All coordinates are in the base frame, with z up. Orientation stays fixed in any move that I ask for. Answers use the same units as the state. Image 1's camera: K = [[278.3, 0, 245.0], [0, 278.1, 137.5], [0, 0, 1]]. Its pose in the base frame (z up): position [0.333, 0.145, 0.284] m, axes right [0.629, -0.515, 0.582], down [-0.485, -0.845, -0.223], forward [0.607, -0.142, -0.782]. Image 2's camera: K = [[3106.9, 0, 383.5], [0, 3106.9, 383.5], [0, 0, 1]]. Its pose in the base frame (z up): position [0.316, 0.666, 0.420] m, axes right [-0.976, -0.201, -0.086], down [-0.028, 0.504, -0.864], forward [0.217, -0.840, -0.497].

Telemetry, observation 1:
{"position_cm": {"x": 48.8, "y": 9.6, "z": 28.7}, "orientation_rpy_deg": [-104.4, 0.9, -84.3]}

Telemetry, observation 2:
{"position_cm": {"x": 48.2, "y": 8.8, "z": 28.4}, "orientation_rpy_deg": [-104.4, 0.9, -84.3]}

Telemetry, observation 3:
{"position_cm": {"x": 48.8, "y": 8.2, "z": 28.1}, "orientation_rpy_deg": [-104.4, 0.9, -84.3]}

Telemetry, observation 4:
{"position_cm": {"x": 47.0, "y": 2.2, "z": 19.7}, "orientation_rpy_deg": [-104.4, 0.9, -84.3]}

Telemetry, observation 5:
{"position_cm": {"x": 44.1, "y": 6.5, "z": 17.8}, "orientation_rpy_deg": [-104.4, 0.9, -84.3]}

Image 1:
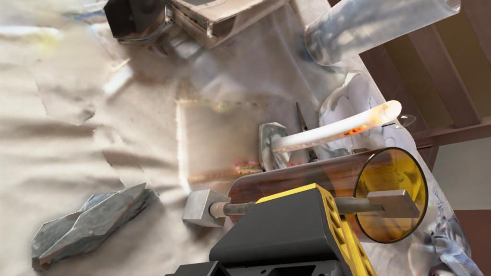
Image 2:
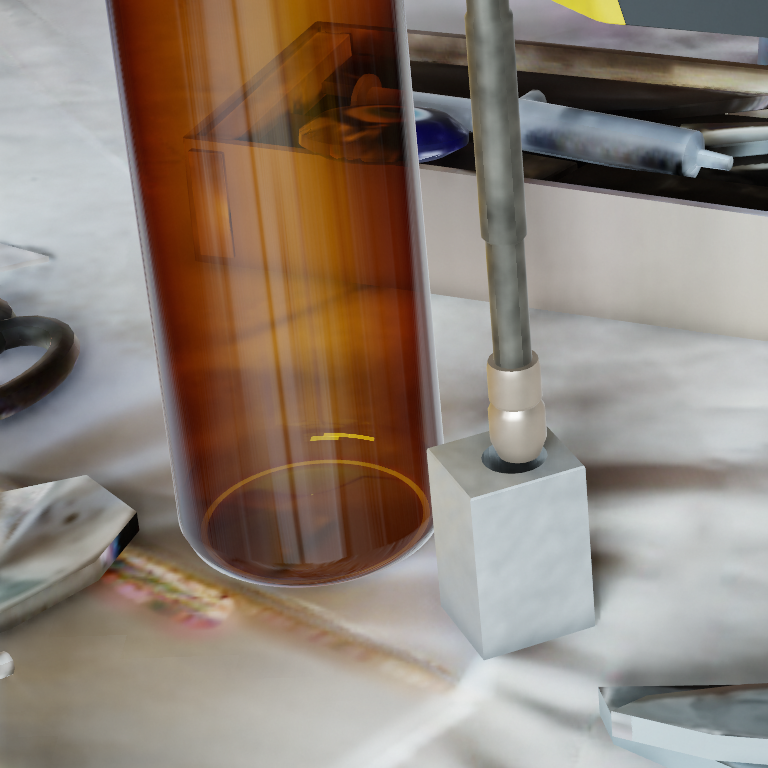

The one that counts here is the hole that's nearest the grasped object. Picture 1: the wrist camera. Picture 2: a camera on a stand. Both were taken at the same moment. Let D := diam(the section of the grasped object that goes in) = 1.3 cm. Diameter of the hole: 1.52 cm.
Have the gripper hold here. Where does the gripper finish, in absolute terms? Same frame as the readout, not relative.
{"x": 44.1, "y": 6.5, "z": 17.8}

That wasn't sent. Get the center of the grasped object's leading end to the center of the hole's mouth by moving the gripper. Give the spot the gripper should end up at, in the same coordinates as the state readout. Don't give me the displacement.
{"x": 44.3, "y": 6.4, "z": 17.7}

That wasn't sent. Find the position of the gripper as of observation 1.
{"x": 48.8, "y": 9.6, "z": 28.7}
